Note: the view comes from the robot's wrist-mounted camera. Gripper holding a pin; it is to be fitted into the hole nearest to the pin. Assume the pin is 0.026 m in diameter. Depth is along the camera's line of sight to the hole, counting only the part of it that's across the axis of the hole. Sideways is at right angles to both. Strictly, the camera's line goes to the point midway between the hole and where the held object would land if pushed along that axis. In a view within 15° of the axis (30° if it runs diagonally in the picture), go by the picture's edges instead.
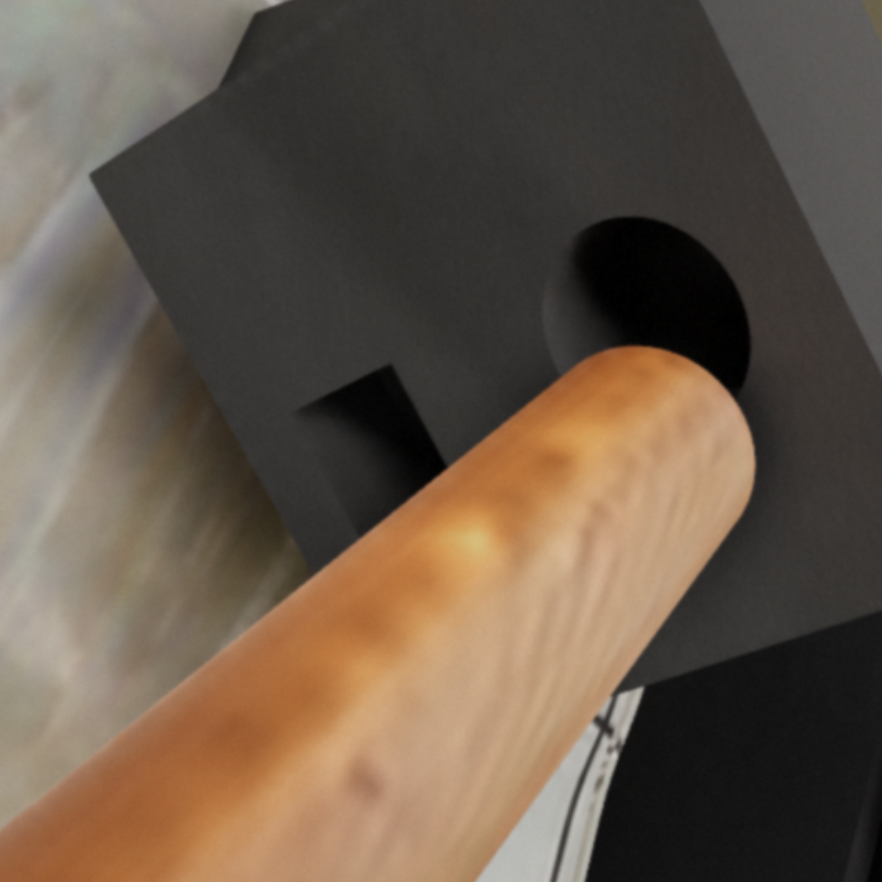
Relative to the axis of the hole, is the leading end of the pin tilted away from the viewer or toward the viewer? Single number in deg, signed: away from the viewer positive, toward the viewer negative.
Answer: 8

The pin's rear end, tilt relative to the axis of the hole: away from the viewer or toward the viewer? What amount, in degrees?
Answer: 8 deg toward
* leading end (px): (649, 450)
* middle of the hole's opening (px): (643, 330)
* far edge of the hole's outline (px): (567, 386)
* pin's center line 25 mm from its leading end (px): (571, 532)
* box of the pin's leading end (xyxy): [545, 343, 757, 554]
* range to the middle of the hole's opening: 19.1 cm
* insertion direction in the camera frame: [0.37, -0.35, 0.86]
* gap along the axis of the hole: 6.6 mm
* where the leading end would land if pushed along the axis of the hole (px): (674, 431)
